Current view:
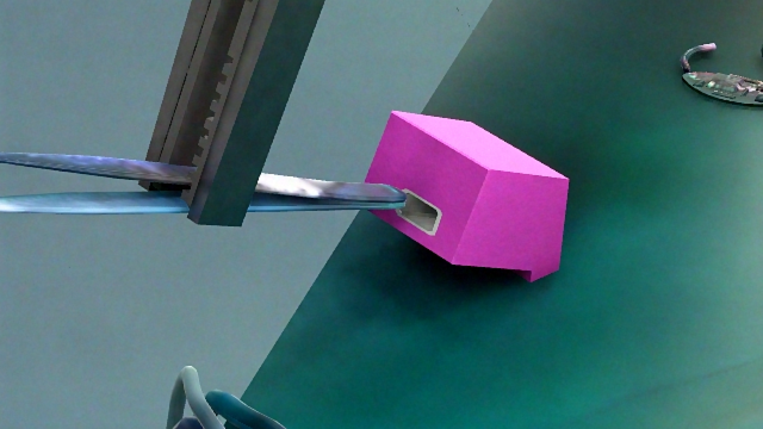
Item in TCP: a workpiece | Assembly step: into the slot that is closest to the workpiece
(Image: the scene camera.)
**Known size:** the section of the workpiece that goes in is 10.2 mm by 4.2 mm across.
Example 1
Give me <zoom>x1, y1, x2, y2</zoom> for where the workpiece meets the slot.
<zoom>270, 90, 470, 290</zoom>
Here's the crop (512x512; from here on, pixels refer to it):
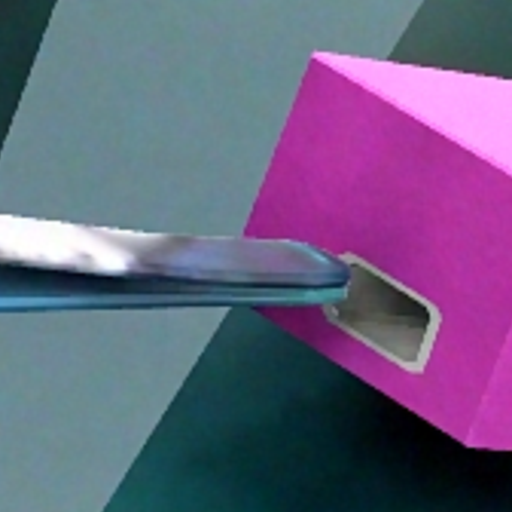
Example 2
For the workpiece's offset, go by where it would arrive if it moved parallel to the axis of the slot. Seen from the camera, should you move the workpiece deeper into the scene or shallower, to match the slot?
Shallower
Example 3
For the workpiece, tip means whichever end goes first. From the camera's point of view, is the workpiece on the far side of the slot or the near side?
The far side
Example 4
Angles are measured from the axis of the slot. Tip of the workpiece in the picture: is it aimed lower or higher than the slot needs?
higher
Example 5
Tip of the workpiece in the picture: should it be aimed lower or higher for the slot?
lower
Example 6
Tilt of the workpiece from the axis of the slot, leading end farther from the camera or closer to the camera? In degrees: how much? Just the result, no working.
2.3° closer
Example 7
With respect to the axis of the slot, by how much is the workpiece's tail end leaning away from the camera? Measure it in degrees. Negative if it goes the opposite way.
2.3
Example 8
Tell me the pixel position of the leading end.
[330, 271]
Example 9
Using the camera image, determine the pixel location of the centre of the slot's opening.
[381, 312]
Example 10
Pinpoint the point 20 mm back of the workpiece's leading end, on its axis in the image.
[170, 266]
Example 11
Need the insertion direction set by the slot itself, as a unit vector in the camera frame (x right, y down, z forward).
[0.66, 0.07, 0.75]
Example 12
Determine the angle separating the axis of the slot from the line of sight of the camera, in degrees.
40.7
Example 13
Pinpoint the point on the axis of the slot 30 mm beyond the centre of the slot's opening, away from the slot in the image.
[153, 288]
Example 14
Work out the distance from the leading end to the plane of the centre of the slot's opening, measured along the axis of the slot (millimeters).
3.9
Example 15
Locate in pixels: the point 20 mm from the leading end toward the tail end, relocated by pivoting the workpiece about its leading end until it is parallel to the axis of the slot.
[178, 254]
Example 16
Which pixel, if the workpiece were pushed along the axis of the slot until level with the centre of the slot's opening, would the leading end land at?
[359, 274]
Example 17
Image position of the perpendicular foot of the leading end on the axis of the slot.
[352, 309]
